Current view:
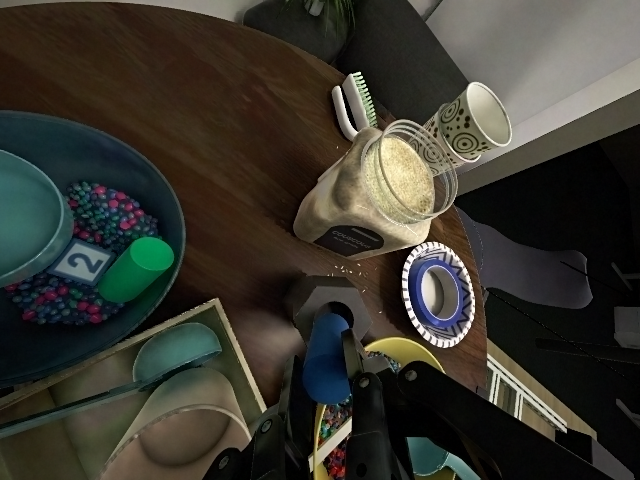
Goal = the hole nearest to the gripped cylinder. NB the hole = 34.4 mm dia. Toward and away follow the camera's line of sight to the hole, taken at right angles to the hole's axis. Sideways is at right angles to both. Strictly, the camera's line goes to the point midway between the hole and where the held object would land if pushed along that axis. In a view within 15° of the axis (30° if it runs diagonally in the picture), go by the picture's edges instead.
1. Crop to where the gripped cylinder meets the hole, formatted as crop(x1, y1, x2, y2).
crop(240, 270, 380, 410)
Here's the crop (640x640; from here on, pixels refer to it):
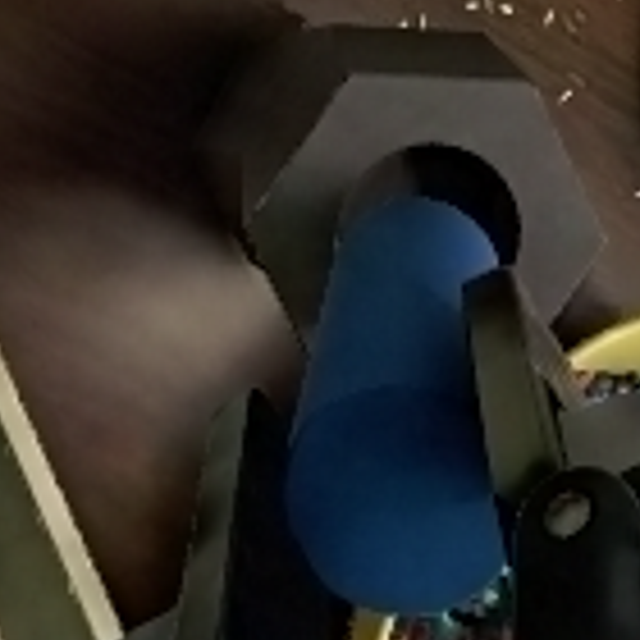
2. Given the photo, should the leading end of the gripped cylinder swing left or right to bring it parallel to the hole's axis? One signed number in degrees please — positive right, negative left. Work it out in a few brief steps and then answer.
Leading end at [416, 277]
50 mm back along its center line: [402, 453]
If it were straight, that would be at [477, 452]
The difference has a component of 70.7 px left
At about 7.83 px/mm, that's 70.7 / 7.83 = 9.0 mm
Its tail end leans asin(9.0 / 50) = 10° that way, so its leading end points right
=> -10
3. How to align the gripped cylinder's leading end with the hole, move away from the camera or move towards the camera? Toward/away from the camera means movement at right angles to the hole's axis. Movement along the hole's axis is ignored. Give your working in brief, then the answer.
Leading end at [416, 277], hole at [428, 235]
Gap along the axis ≈ 7.4 mm
Pushed straight in, it lands at [409, 259]
Its miss has a component of 14.4 px away from the camera
Scale that way ≈ 5.25 px/mm
Offset = 14.4 / 5.25 = 2.7 mm
=> towards
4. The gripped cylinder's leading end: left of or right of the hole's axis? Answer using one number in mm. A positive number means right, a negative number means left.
-4.8
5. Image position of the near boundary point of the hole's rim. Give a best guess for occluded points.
[396, 150]
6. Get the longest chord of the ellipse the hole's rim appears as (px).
190 px
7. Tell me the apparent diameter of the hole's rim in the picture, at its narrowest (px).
179 px
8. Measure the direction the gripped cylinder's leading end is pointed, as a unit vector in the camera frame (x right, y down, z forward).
[0.08, -0.06, 0.99]
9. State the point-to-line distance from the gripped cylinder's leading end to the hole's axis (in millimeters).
5.5 mm
